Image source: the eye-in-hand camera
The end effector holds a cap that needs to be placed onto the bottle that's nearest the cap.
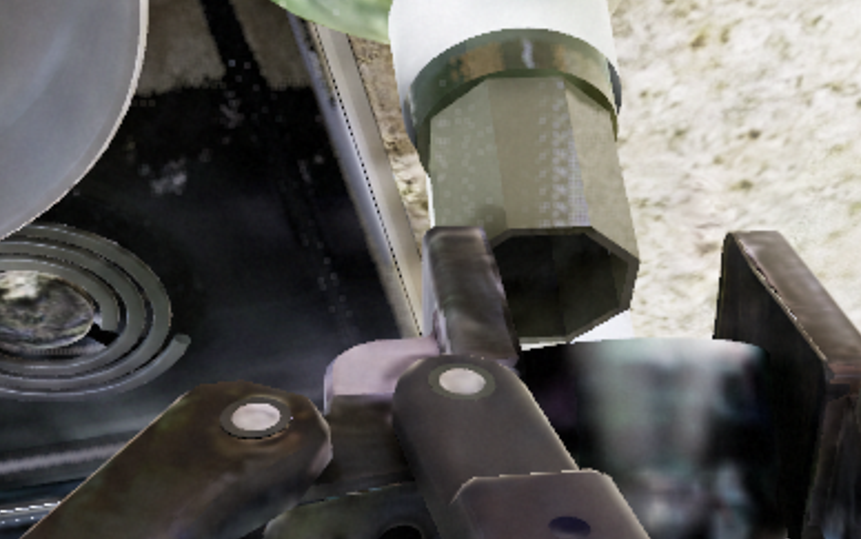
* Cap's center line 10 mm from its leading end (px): (632, 454)
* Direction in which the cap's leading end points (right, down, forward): [-0.01, -0.96, 0.27]

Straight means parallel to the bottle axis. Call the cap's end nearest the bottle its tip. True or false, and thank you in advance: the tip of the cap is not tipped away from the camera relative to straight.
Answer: True

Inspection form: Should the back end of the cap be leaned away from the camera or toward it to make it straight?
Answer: The back end should be leaned 23° toward the camera.
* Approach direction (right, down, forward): [-0.03, -0.77, 0.64]
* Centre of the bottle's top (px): (539, 288)
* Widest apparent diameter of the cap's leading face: 284 px
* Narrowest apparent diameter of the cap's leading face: 49 px

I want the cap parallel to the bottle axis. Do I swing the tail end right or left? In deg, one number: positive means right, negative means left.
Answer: +7

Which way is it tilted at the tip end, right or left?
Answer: right

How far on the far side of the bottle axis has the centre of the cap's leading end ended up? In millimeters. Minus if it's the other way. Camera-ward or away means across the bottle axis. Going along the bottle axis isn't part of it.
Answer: -8

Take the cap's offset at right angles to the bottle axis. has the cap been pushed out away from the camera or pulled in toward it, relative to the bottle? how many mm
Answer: pulled in toward the camera, 8 mm
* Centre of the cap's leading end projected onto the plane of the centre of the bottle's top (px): (602, 235)
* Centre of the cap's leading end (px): (627, 363)
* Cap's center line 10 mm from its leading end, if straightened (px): (642, 441)
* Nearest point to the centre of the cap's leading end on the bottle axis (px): (559, 414)
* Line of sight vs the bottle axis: 53°
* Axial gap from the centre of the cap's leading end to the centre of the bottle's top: 18 mm
